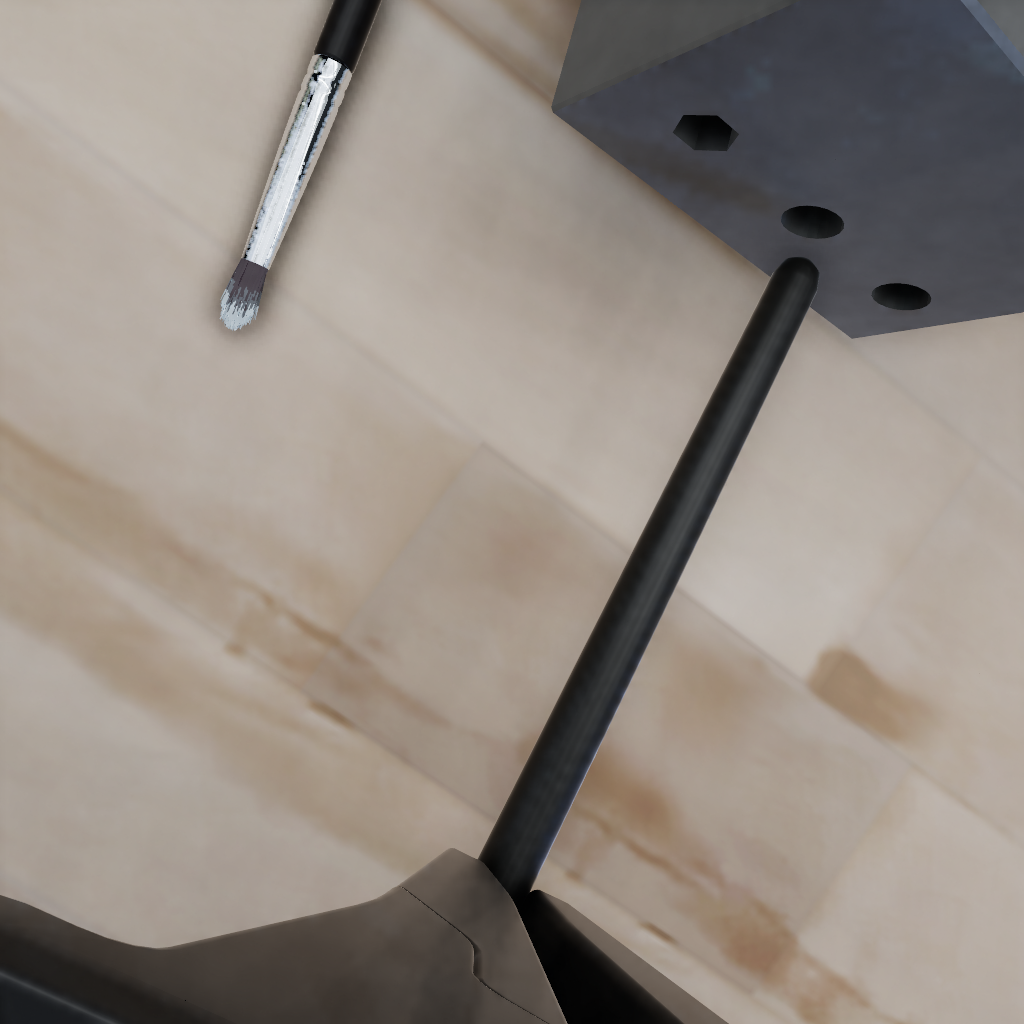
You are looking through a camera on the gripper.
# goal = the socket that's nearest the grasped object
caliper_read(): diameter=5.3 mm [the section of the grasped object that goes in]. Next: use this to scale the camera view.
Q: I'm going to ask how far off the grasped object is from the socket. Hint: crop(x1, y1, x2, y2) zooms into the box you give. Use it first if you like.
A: crop(574, 80, 1024, 530)
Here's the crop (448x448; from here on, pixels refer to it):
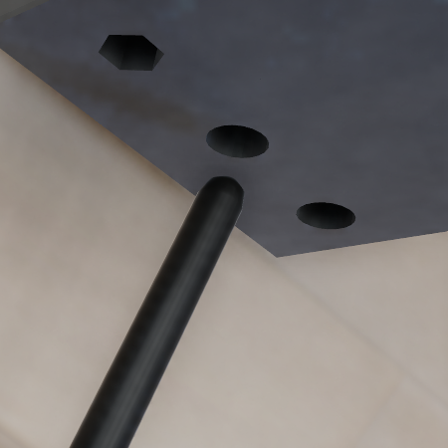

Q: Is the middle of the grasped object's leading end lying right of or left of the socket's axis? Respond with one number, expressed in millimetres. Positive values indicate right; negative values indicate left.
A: 0

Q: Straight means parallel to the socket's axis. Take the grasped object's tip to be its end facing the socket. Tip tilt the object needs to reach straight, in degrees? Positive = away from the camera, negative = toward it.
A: +4°

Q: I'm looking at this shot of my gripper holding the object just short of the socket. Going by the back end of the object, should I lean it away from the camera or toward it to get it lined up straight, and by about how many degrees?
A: Toward the camera, 4°

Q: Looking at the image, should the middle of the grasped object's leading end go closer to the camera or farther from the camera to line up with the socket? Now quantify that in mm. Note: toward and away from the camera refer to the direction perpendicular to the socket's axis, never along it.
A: 0 mm

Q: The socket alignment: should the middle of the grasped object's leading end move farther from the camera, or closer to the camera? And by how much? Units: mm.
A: 0 mm

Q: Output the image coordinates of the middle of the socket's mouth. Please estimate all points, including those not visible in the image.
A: [237, 141]

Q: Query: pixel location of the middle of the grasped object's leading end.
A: [229, 180]

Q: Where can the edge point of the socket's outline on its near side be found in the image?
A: [240, 125]

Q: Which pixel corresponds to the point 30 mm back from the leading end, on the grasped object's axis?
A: [106, 433]

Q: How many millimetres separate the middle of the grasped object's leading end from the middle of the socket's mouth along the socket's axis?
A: 5 mm

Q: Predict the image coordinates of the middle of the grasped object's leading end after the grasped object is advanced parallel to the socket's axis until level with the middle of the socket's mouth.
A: [238, 141]

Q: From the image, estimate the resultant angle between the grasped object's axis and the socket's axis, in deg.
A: 13°
